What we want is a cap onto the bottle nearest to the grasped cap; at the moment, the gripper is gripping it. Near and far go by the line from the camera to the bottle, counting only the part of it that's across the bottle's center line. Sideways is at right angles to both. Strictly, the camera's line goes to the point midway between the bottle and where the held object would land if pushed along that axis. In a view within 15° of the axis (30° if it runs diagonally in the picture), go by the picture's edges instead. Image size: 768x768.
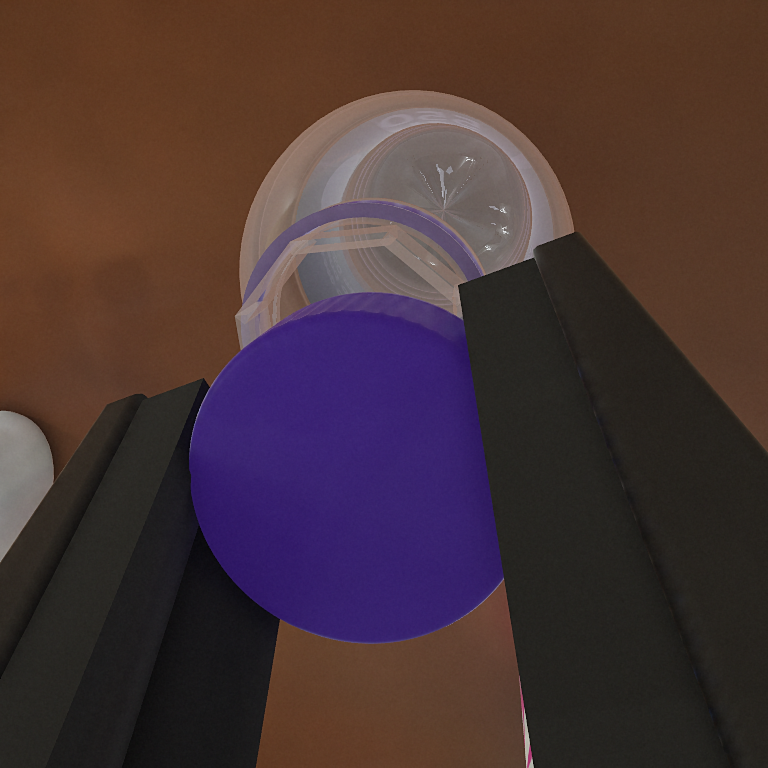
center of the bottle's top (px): (353, 353)
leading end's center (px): (375, 448)
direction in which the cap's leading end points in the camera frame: [0.16, -0.23, 0.96]
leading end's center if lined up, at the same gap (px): (342, 370)
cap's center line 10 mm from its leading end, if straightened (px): (360, 490)
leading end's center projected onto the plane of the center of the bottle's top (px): (382, 426)

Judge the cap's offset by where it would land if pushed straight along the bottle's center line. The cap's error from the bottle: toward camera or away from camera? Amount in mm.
Away from camera, 6.3 mm.

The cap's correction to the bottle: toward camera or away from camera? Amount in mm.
Toward camera, 6.3 mm.

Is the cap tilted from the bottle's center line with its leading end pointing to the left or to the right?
right

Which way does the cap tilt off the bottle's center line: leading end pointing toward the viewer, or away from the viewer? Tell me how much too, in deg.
3° away

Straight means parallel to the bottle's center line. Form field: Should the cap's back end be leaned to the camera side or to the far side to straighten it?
The back end should be leaned 3° to the far side.
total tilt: 5°
